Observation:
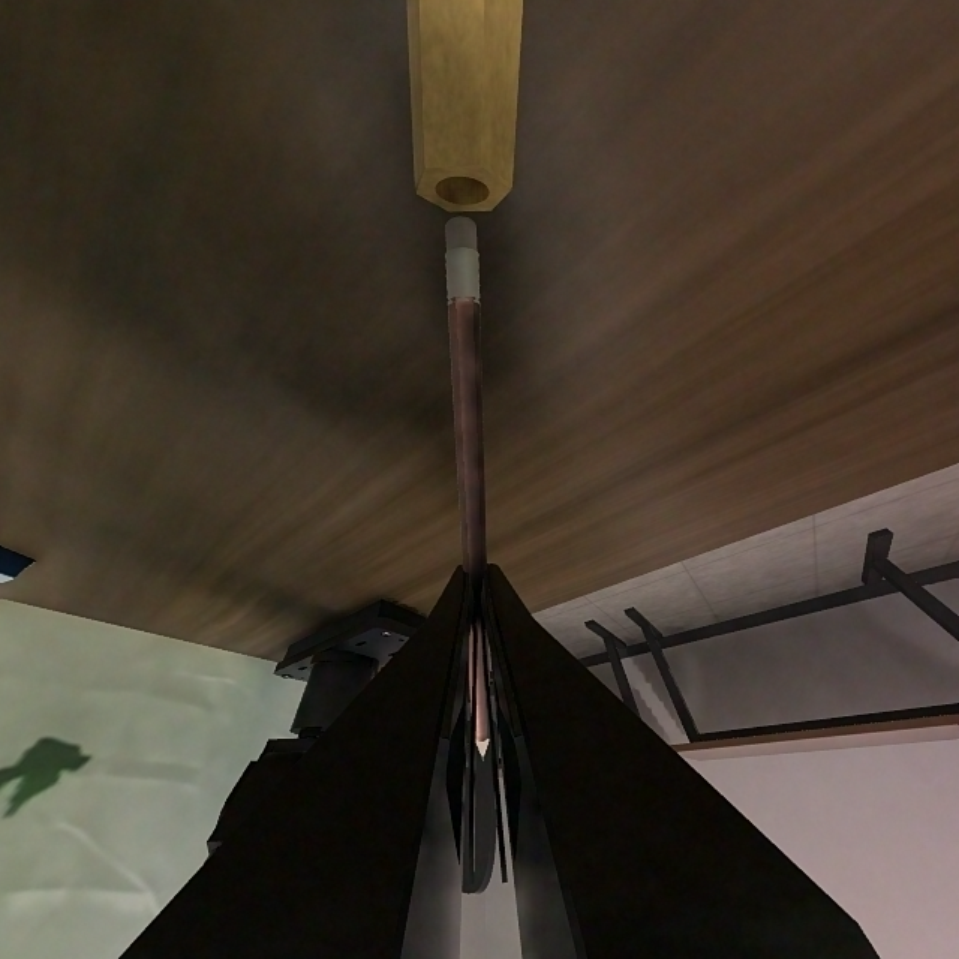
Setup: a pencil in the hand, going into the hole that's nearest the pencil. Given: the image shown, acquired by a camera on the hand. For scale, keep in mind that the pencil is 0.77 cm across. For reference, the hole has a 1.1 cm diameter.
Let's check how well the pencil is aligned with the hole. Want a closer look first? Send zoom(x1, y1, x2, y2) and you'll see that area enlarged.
zoom(350, 170, 580, 400)
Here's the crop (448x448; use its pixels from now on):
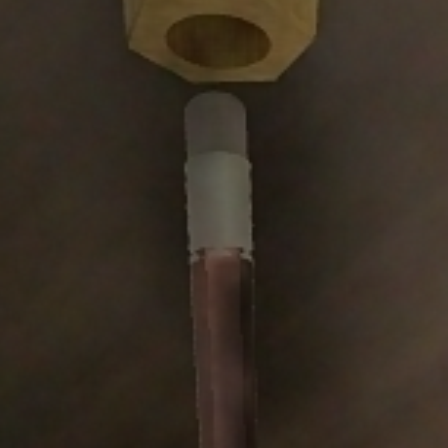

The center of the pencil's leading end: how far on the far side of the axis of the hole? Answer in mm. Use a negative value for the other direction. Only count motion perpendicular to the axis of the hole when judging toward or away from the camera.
3

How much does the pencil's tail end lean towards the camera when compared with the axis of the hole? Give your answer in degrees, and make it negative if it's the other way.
5

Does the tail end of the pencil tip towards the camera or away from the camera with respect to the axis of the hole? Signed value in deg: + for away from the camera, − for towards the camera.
-5

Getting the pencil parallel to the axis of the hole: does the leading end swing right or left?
Right

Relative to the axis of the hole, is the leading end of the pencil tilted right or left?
Left

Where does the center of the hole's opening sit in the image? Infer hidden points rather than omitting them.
x=218, y=43

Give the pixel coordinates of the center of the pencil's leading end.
x=214, y=103

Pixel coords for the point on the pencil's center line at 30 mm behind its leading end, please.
x=226, y=387

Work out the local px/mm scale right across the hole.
9.6

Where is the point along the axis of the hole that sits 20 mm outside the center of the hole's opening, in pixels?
x=217, y=263

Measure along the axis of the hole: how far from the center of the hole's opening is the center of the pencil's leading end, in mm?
4 mm

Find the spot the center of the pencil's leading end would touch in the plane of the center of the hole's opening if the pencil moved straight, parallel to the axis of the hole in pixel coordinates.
x=215, y=57
